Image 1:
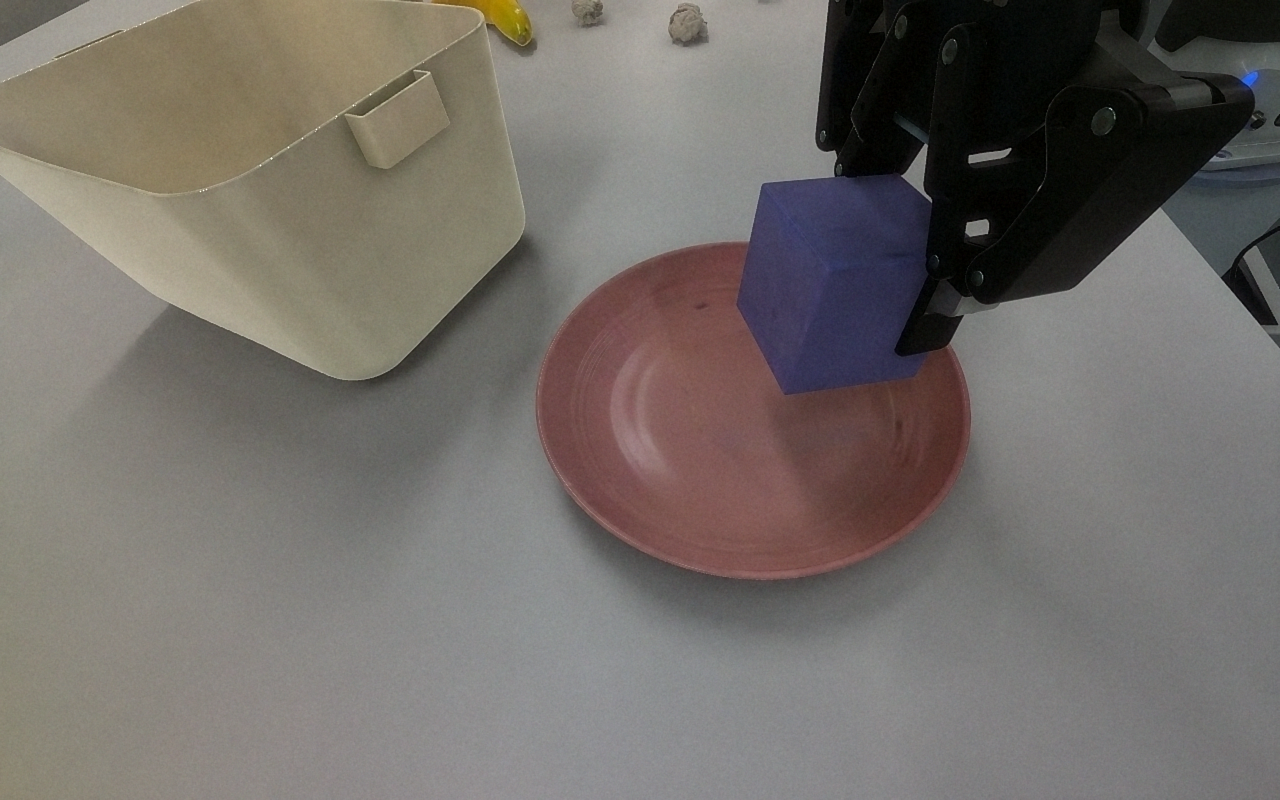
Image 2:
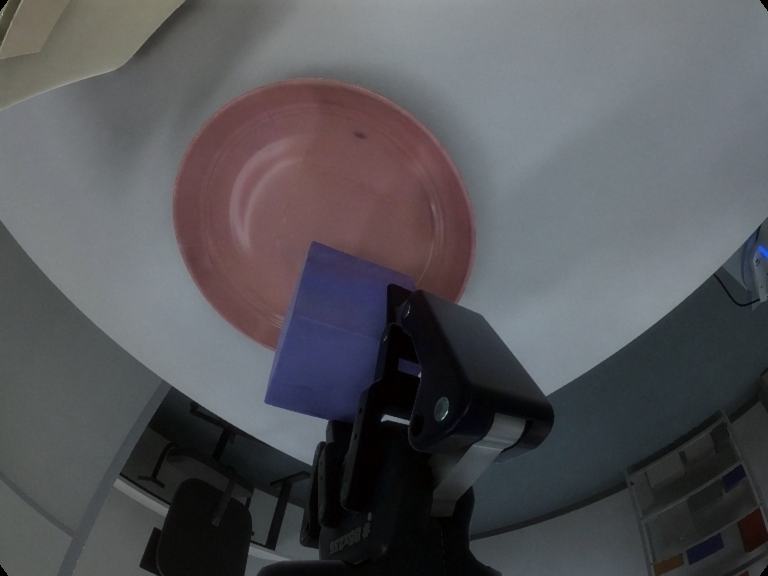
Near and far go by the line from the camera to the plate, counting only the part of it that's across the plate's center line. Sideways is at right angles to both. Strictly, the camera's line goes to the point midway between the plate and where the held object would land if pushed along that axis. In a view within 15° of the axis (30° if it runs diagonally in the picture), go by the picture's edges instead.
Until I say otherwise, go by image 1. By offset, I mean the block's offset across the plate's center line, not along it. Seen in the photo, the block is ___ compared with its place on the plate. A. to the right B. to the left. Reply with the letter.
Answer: A

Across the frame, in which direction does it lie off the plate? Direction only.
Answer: right

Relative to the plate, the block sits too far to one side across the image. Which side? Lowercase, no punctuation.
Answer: right

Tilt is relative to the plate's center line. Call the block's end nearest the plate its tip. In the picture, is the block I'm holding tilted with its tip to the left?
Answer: Yes

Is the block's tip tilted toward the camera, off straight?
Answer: Yes.
